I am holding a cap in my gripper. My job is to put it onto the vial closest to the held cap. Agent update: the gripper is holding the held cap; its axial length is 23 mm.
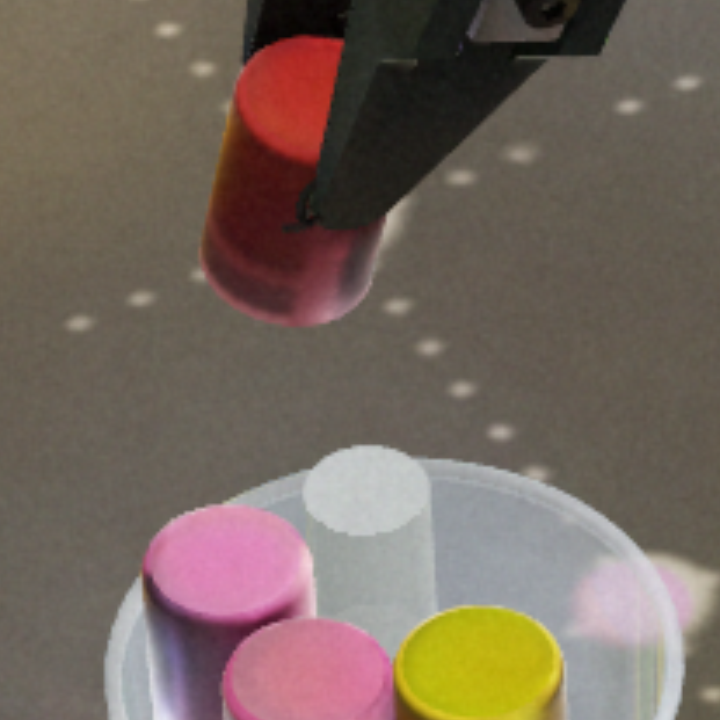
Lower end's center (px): (286, 261)
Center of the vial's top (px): (366, 490)
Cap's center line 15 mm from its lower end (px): (309, 155)
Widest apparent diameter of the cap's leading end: 175 px
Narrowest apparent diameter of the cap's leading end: 127 px
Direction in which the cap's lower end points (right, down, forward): [-0.17, 0.67, 0.72]
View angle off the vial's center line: 45 degrees
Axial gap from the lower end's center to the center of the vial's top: 34 mm
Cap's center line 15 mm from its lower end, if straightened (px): (278, 146)
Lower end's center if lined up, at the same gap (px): (350, 243)
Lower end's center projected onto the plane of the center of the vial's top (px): (303, 508)
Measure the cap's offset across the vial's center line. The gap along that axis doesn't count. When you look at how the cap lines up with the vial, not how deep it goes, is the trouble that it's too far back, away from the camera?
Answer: No
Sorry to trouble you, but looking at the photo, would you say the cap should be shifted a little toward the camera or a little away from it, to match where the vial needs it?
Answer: away
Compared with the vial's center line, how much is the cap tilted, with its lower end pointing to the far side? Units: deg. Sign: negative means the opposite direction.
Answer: 5
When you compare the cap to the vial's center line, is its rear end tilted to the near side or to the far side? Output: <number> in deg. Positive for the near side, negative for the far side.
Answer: 5
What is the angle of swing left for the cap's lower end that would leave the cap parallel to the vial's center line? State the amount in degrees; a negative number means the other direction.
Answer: -11
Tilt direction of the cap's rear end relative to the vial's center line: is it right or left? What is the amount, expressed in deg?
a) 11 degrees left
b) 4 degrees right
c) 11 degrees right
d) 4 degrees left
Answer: c
